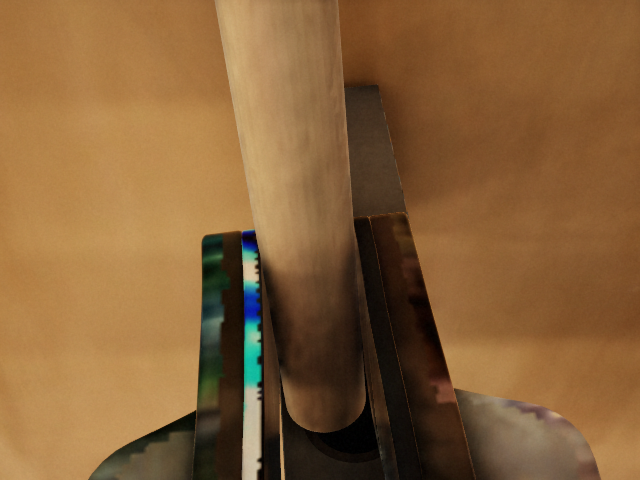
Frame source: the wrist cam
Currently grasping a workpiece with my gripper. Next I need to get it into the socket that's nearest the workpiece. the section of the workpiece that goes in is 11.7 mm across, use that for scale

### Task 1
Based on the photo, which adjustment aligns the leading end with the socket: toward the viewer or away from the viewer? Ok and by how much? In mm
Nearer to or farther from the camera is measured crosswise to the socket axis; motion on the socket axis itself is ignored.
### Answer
Toward, 1.5 mm
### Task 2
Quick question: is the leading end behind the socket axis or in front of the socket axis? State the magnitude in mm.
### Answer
Behind, 1.5 mm
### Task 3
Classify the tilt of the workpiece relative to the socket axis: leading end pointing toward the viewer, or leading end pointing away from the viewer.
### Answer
Toward
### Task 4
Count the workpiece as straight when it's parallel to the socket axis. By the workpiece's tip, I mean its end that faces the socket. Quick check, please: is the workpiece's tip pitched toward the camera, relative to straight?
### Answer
Yes
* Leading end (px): (326,402)
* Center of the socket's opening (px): (355,411)
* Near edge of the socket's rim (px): (360,453)
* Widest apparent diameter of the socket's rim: 89 px
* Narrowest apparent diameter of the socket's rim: 80 px
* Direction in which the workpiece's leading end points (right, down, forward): [0.08, 0.78, 0.62]
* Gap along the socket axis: 0.9 mm
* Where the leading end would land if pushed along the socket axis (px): (326,405)
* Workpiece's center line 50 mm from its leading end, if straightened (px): (290,136)
